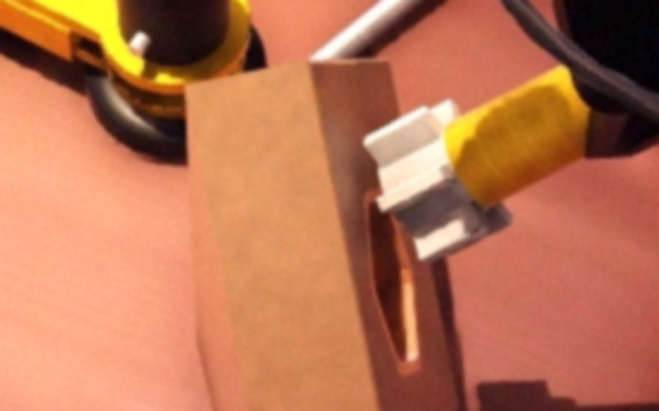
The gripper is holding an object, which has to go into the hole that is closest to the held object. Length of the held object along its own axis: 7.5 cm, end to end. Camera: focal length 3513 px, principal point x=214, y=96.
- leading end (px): x=404, y=199
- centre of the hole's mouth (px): x=393, y=281
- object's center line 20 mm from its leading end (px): x=479, y=159
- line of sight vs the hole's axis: 78°
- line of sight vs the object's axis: 67°
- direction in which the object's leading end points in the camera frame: [-0.79, 0.44, 0.42]
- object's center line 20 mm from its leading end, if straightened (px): x=492, y=181

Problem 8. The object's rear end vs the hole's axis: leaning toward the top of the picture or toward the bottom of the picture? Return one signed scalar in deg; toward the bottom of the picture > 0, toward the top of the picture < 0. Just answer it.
-15

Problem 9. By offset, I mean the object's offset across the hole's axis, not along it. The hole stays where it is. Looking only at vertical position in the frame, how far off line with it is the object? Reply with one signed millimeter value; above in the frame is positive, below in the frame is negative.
+17.4 mm

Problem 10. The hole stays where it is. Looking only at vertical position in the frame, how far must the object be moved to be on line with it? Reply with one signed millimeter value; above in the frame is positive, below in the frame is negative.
-17.4 mm

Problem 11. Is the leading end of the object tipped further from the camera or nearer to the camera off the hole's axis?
further

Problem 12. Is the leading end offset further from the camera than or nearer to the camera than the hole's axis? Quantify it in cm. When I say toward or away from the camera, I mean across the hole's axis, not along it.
Hard to tell from this view: probably between 1.40 cm nearer and 0.30 cm nearer. I'd look again from closer, or from another side.
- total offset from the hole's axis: 1.89 cm
